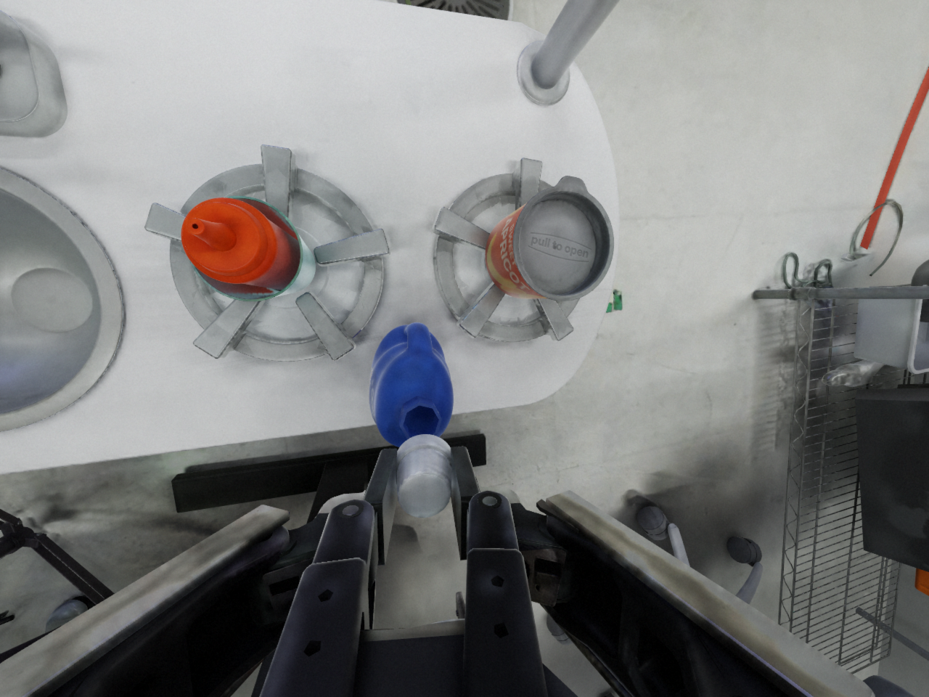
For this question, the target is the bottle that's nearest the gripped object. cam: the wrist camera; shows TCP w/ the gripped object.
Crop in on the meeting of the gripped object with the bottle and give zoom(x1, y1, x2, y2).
zoom(330, 380, 480, 530)
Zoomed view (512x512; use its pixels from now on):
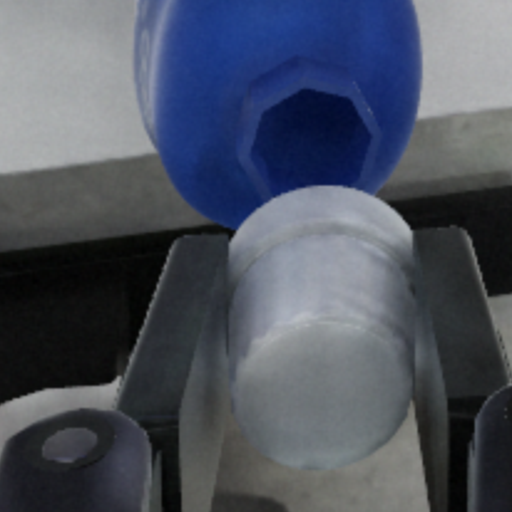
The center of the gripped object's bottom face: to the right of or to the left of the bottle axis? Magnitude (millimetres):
3.2 mm left
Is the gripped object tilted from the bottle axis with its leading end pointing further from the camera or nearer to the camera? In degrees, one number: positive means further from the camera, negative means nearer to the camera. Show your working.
Leading end at (323, 274)
20 mm back along its center line: (322, 374)
If it were straight, that would be at (345, 360)
The difference has a component of 6.1 px further from the camera
At about 8.46 px/mm, that's 6.1 / 8.46 = 0.7 mm
Its tail end leans asin(0.7 / 20) = 2° that way, so its leading end points nearer to the camera
Answer: -2
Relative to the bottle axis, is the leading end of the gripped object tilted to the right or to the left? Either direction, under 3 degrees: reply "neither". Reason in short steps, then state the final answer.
Leading end at (323, 274)
20 mm back along its center line: (322, 374)
If it were straight, that would be at (345, 360)
The difference has a component of 27.0 px to the left
At about 9.61 px/mm, that's 27.0 / 9.61 = 2.8 mm
Its tail end leans asin(2.8 / 20) = 8° that way, so its leading end points to the right
Answer: Right
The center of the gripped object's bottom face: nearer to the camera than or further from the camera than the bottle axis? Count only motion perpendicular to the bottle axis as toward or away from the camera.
Further
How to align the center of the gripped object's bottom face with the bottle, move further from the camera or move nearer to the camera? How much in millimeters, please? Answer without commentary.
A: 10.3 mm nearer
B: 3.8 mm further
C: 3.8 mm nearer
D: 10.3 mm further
A
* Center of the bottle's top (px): (312, 147)
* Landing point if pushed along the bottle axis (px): (308, 222)
